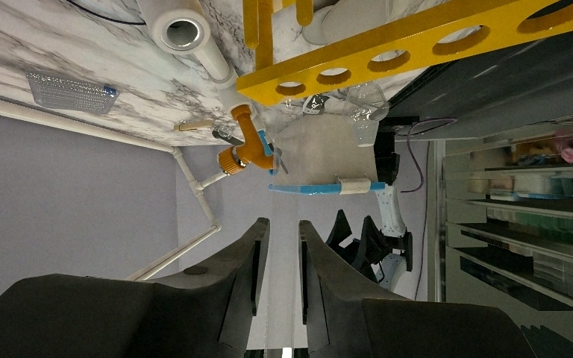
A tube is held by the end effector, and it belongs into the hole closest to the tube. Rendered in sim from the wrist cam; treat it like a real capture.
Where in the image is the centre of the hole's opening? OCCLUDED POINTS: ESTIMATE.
(290, 89)
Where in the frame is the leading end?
(290, 98)
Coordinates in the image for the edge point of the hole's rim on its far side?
(290, 95)
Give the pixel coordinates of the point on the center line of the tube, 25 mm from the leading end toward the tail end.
(288, 131)
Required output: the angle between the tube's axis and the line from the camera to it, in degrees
64
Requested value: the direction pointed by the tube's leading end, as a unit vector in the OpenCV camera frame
[0.04, -1.00, 0.09]
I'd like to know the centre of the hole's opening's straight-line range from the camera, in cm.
16.5 cm
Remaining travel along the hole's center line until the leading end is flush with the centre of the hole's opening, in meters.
0.006 m
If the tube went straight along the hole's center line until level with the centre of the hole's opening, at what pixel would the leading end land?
(289, 89)
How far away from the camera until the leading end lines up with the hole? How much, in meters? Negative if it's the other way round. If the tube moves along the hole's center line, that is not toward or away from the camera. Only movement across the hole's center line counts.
-0.001
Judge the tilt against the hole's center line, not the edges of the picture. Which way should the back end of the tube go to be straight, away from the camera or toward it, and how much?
Away from the camera, 5 degrees.
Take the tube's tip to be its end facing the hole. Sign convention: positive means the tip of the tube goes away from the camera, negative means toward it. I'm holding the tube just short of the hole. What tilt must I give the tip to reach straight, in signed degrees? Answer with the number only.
-5
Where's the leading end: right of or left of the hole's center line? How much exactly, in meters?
0.001 m left
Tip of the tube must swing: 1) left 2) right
1
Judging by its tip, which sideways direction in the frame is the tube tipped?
Right
